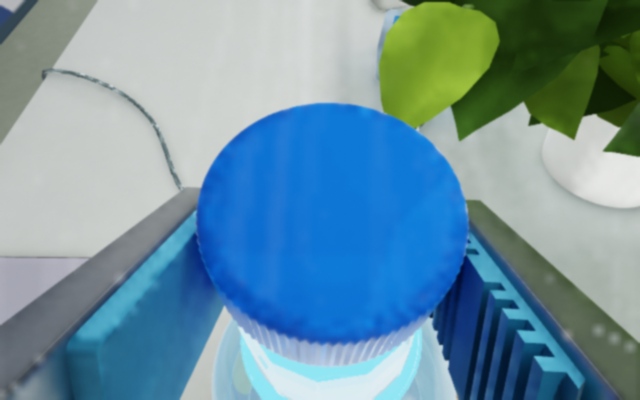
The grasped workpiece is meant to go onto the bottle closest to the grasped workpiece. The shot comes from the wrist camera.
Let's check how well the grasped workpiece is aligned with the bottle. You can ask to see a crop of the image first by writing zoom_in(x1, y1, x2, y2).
zoom_in(180, 50, 530, 400)
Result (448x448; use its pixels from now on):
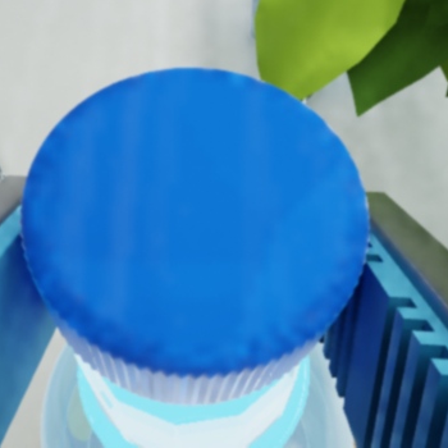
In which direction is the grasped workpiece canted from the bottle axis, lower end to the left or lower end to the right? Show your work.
Lower end at (189,261)
20 mm back along its center line: (195,192)
If it were straight, that would be at (185,175)
The difference has a component of 9.6 px to the right
At about 8.52 px/mm, that's 9.6 / 8.52 = 1.1 mm
Its top leans asin(1.1 / 20) = 3° that way, so its lower end points to the left
So: left
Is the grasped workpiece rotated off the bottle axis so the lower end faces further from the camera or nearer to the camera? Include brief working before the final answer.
If it were straight, the grasped workpiece would be seen about 30° from end-on
It's seen about 23° from end-on
Its top leans 30 - 23 = 7° nearer to the camera, so its lower end points further from the camera
So: further
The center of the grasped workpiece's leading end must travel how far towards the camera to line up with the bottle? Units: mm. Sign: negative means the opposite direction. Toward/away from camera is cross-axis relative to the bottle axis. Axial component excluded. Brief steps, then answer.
Lower end at (189,261), bottle at (189,308)
Gap along the axis ≈ 5.5 mm
Pushed straight on, it lands at (190,279)
Its miss has a component of 29.5 px further from the camera
Scale that way ≈ 5.91 px/mm
Offset = 29.5 / 5.91 = 5.0 mm
So: 5.0
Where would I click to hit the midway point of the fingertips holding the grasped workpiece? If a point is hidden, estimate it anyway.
(190,253)
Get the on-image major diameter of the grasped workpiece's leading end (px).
276 px
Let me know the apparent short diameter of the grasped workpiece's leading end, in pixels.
256 px
